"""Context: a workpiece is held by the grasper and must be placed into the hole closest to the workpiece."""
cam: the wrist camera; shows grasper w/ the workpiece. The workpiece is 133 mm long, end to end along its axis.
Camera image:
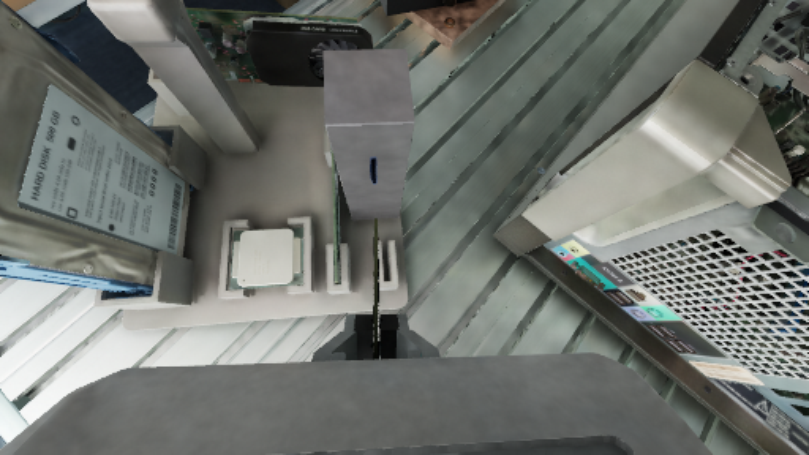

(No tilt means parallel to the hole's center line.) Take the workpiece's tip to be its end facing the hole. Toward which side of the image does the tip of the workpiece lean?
Right
